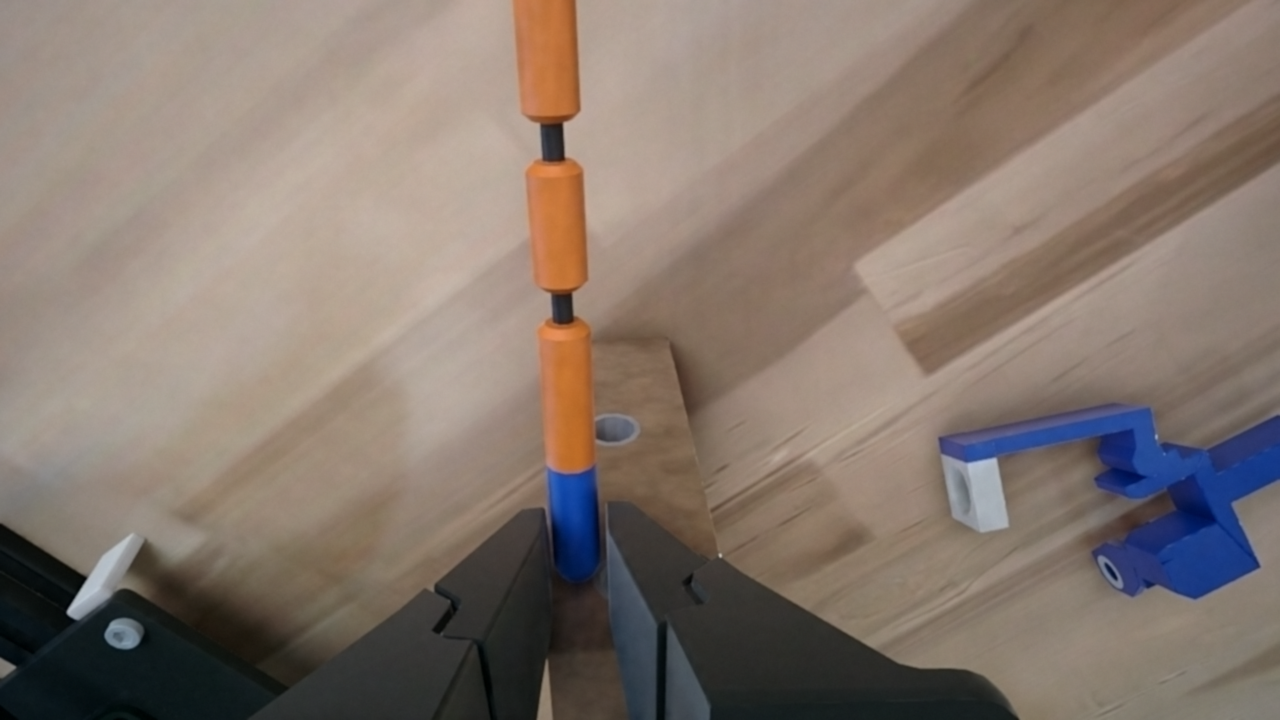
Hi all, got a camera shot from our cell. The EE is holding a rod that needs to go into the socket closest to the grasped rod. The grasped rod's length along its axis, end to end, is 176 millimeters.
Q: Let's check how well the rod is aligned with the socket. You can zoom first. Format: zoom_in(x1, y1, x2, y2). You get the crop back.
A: zoom_in(460, 390, 720, 650)
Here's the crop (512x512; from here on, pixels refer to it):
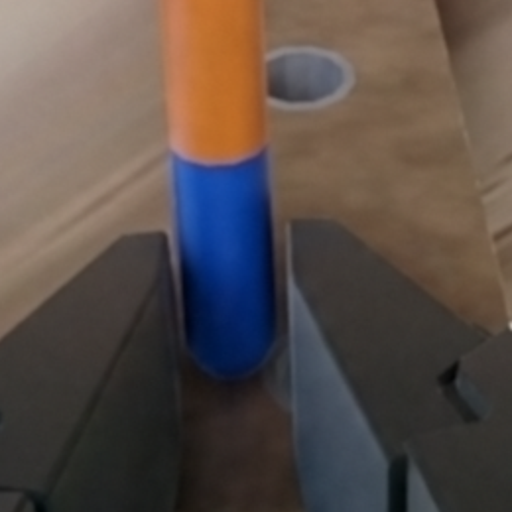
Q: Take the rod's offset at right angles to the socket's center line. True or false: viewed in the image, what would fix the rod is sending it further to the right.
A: True
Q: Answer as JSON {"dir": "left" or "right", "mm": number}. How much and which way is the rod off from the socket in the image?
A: {"dir": "left", "mm": 8.6}
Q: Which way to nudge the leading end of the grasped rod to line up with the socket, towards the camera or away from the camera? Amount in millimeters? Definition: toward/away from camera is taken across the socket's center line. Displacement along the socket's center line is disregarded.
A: away, 0.2 mm
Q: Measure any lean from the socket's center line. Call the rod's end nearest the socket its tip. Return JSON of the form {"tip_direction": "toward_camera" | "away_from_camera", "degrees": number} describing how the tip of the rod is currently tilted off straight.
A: {"tip_direction": "toward_camera", "degrees": 5}
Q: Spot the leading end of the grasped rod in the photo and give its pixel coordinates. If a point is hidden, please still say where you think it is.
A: (233, 368)
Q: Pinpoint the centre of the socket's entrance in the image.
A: (331, 369)
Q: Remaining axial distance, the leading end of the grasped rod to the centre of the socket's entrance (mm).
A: 0.8 mm
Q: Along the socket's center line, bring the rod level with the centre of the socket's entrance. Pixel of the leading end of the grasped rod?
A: (233, 375)
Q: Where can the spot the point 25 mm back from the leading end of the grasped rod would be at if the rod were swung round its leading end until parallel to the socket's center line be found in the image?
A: (220, 139)
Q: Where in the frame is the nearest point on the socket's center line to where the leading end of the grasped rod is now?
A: (331, 362)
